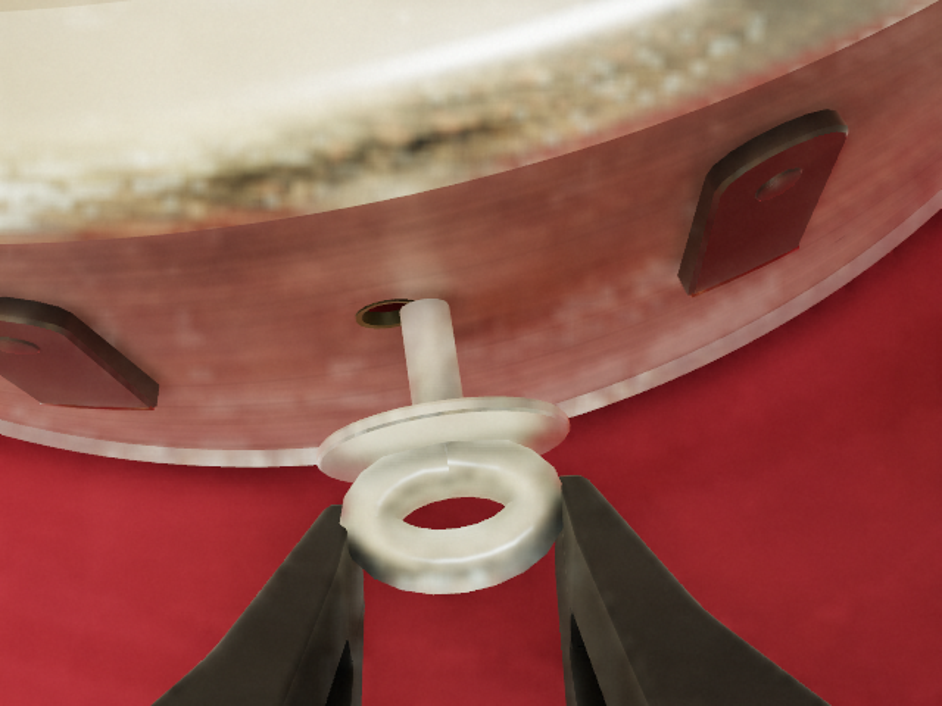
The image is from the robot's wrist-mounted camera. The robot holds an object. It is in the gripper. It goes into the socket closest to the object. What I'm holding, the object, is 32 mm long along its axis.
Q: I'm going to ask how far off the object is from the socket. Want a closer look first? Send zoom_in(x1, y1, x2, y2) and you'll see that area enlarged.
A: zoom_in(260, 220, 620, 580)
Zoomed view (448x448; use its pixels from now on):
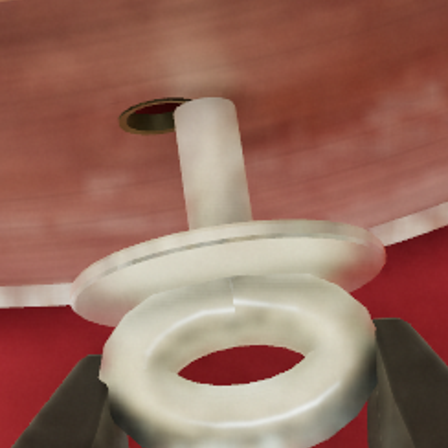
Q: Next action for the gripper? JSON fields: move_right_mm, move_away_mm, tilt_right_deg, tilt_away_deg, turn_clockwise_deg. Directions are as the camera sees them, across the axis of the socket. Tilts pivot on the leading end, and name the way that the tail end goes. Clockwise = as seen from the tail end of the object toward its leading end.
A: {"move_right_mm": -4.0, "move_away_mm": 3.8, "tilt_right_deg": 1, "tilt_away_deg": 1, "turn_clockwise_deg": 0}
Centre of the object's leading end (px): [204, 110]
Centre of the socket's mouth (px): [161, 118]
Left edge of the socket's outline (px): [127, 124]
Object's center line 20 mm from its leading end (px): [235, 325]
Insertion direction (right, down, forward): [-0.17, -0.93, 0.33]
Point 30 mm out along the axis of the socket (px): [210, 441]
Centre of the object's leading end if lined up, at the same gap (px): [163, 132]
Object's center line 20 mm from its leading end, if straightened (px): [240, 325]
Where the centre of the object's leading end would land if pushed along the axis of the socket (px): [202, 96]
